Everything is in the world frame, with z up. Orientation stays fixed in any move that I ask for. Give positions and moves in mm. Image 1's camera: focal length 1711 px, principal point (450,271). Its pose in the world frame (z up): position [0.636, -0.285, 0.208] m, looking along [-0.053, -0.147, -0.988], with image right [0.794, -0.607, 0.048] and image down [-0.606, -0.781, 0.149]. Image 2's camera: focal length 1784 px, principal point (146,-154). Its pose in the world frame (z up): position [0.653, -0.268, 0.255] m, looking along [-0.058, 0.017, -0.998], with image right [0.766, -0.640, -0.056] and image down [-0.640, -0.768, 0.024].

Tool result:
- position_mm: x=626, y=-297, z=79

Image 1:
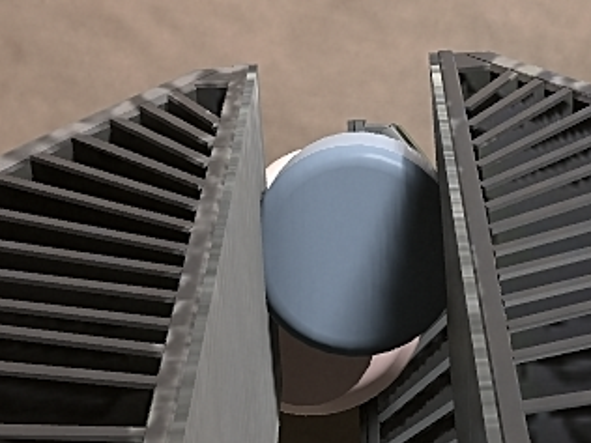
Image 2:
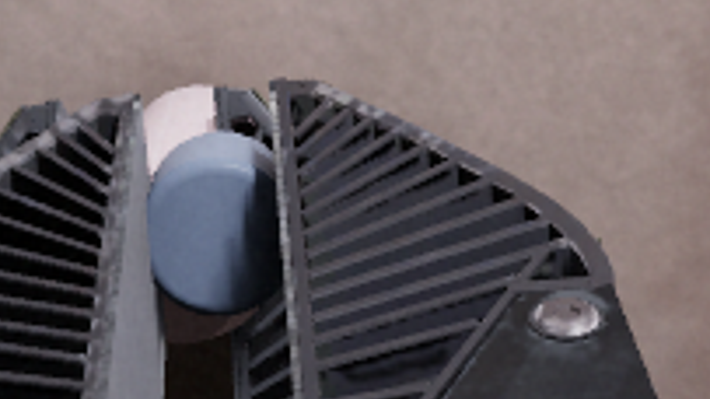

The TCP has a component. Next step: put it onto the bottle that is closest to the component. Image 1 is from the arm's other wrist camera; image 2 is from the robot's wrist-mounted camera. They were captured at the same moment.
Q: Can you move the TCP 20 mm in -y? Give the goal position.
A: x=626, y=-317, z=79
